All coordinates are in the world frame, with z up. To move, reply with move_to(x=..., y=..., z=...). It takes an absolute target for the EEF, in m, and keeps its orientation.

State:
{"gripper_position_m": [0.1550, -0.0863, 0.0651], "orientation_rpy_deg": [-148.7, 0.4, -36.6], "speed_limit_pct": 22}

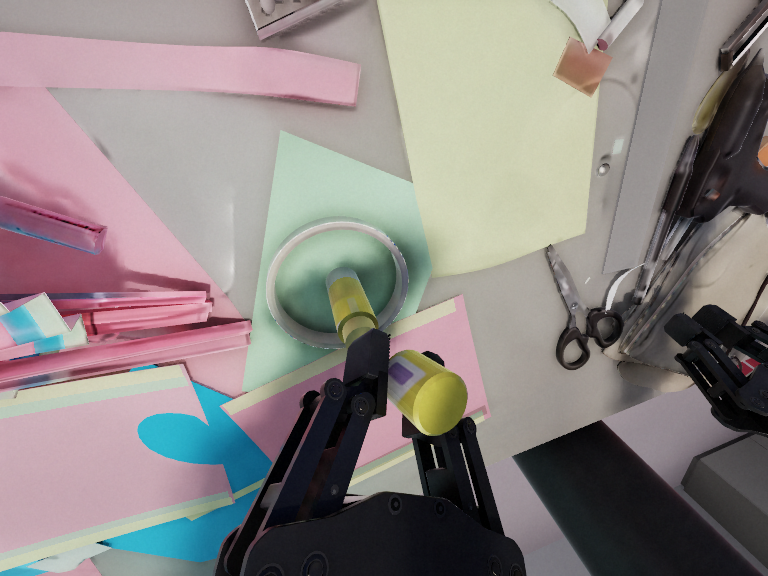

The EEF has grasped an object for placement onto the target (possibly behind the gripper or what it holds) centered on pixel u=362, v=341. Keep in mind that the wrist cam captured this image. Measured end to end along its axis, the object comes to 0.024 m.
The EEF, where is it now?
[0.1550, -0.0863, 0.0651]

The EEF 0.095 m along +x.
move_to(x=0.2500, y=-0.0863, z=0.0651)

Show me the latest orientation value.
[-148.7, 0.4, -36.6]
